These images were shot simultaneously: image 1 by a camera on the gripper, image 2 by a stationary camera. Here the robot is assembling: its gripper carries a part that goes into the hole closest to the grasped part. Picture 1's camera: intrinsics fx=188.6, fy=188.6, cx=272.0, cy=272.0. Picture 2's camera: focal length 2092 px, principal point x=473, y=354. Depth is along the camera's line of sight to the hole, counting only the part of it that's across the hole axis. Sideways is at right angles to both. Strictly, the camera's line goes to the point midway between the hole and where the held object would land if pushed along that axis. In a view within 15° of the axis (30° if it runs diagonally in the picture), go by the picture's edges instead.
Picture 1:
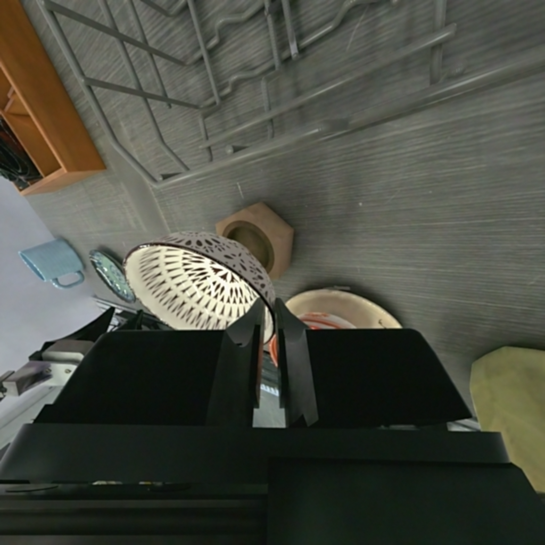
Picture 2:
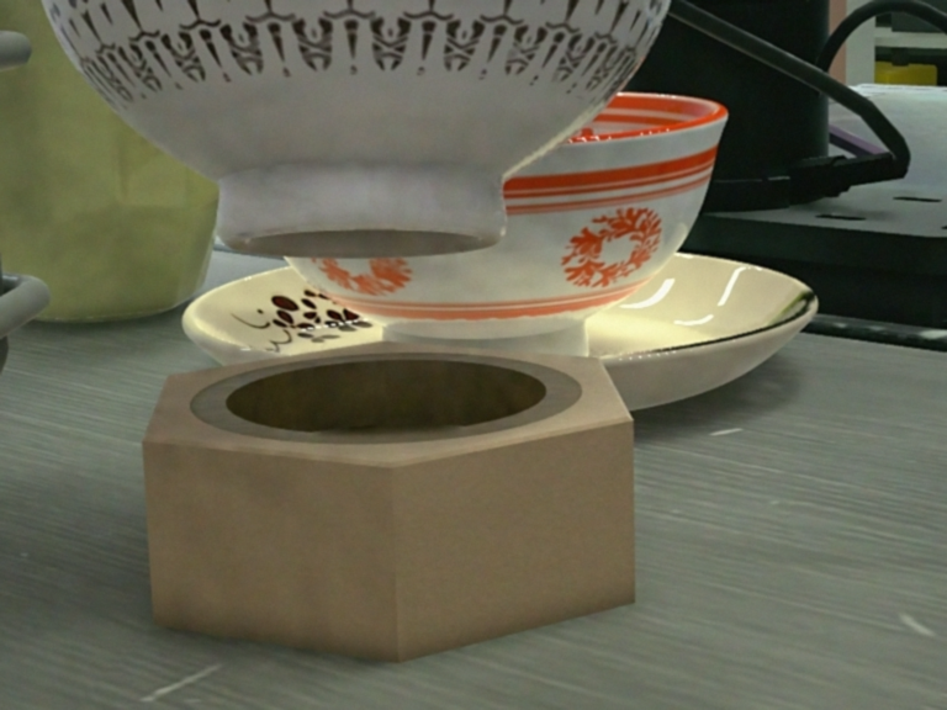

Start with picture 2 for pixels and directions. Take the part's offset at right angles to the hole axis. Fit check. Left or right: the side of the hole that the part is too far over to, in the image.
Left
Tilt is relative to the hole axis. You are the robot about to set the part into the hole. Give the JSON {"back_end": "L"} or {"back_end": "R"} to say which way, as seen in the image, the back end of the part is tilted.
{"back_end": "R"}
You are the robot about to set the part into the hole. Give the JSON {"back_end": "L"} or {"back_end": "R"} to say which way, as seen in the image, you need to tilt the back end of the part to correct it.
{"back_end": "L"}
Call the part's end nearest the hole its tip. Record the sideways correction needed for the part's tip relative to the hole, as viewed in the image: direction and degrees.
Right, 2°
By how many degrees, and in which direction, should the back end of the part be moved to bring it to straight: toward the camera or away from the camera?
15°, toward the camera
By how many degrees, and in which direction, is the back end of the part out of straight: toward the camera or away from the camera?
15°, away from the camera
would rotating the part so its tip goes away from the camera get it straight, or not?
yes
